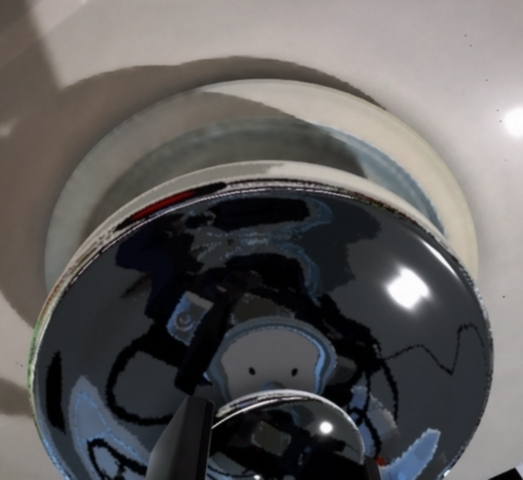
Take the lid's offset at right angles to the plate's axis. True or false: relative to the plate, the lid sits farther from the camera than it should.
True

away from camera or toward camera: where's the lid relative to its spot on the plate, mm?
away from camera, 2 mm

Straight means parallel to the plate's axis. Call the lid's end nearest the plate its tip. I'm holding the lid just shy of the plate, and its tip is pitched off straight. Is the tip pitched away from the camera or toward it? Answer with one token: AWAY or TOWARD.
AWAY

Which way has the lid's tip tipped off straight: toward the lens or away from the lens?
Away from the lens, by 5.8°.

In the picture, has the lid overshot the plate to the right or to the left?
It has overshot to the right.

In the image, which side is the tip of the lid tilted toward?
Left
